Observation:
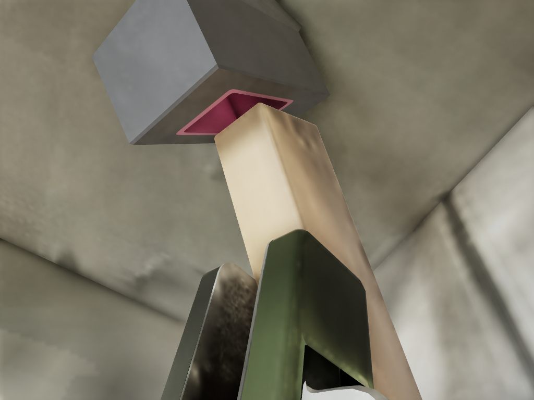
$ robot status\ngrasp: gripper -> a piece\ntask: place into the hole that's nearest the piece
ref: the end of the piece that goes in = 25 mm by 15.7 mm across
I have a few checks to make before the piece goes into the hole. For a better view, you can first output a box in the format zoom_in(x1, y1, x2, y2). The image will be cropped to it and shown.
zoom_in(110, 20, 370, 280)
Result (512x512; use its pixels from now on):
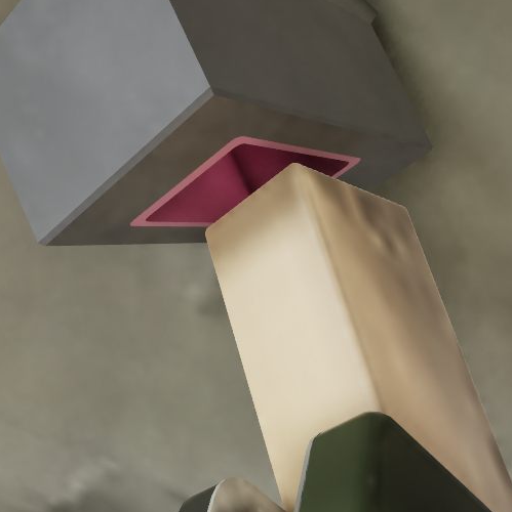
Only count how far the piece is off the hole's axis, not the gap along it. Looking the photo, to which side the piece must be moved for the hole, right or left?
Left
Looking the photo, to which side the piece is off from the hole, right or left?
Right
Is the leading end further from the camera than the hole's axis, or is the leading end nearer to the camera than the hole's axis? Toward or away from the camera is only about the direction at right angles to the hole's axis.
Nearer
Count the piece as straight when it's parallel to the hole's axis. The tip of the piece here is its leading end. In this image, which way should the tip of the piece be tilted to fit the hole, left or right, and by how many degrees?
Left, 5 degrees
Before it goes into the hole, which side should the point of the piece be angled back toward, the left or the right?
It should be angled back toward the left.
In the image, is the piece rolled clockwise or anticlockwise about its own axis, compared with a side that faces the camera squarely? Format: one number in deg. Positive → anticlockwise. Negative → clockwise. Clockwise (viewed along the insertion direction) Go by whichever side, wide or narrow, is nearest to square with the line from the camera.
30
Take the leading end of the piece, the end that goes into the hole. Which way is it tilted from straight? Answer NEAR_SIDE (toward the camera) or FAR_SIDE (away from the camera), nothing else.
FAR_SIDE
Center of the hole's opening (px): (254, 189)
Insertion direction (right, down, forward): [-0.42, -0.90, 0.10]
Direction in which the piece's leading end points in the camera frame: [-0.31, -0.91, 0.29]
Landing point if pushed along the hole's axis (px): (288, 171)
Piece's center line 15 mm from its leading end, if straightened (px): (360, 321)
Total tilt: 12°
